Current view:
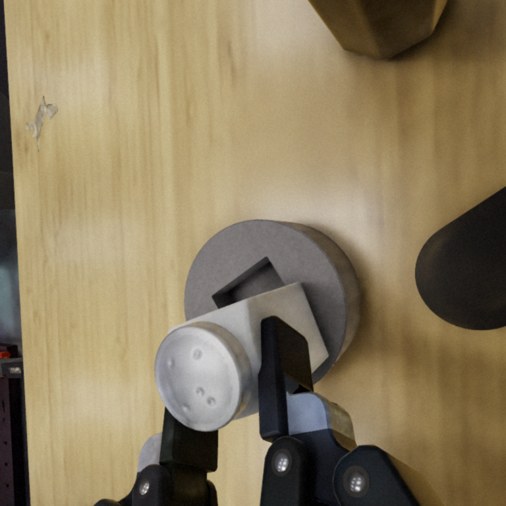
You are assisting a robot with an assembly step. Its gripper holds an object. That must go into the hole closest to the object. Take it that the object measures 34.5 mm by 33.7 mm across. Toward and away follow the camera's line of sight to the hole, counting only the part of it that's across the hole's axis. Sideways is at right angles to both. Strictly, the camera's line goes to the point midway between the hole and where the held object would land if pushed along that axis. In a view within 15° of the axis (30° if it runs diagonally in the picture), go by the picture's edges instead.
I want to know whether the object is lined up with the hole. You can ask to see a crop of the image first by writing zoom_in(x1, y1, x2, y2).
zoom_in(160, 170, 450, 460)
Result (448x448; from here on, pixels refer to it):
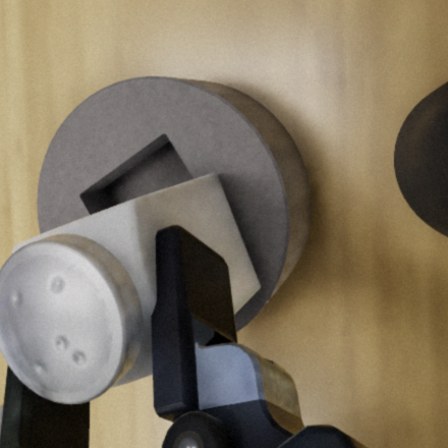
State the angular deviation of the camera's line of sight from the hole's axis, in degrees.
27
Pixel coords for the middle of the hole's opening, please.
(149, 214)
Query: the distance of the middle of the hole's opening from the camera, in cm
17.8 cm
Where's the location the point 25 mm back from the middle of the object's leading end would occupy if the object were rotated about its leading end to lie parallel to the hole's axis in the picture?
(149, 268)
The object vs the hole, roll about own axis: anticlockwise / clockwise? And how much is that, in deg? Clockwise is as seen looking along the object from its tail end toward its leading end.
12 degrees clockwise
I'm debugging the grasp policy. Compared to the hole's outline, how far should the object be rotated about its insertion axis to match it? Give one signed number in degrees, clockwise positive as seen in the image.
-12°
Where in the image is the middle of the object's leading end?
(186, 246)
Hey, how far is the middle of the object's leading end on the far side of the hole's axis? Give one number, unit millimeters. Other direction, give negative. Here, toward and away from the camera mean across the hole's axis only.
-6.4
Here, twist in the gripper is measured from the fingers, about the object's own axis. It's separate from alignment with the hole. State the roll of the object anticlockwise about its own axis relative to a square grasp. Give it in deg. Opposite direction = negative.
-2
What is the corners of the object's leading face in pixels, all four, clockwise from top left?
(118, 209), (217, 171), (262, 287), (157, 316)
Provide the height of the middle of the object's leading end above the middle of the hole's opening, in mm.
0.4
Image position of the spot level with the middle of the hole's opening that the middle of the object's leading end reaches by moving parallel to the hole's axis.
(186, 246)
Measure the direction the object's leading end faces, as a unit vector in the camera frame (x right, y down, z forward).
[0.45, -0.05, 0.89]
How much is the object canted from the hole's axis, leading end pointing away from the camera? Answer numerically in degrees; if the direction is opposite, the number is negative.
-1
